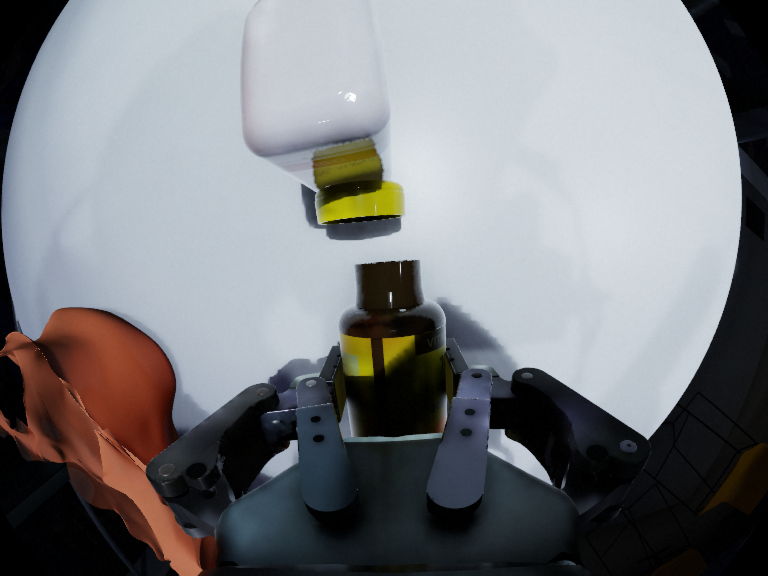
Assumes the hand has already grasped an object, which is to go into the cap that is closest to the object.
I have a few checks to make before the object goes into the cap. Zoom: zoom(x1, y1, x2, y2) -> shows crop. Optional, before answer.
zoom(280, 190, 590, 500)
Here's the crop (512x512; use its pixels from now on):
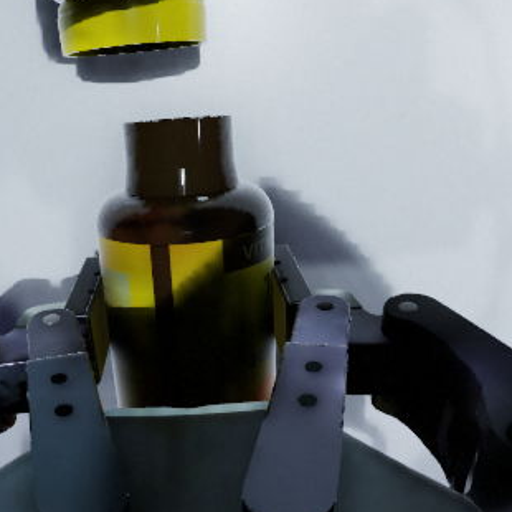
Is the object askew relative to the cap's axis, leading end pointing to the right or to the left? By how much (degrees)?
right, 1°
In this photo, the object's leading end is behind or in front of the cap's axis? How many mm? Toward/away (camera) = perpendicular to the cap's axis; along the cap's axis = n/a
Hard to tell from this view: somewhere between 6.0 mm in front and 21.0 mm behind. I'd look again from closer, or from another side.
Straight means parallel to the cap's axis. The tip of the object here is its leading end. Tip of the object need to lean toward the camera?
Yes
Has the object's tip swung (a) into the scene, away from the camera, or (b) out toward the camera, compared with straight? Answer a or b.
a
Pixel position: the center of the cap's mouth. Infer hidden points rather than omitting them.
x=135, y=48
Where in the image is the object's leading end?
x=177, y=118
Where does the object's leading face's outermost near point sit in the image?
x=179, y=119
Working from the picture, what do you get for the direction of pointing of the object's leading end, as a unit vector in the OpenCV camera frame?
[-0.07, -0.99, -0.10]
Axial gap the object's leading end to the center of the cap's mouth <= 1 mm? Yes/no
no
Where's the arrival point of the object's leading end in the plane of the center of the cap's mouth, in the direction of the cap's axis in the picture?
x=170, y=45
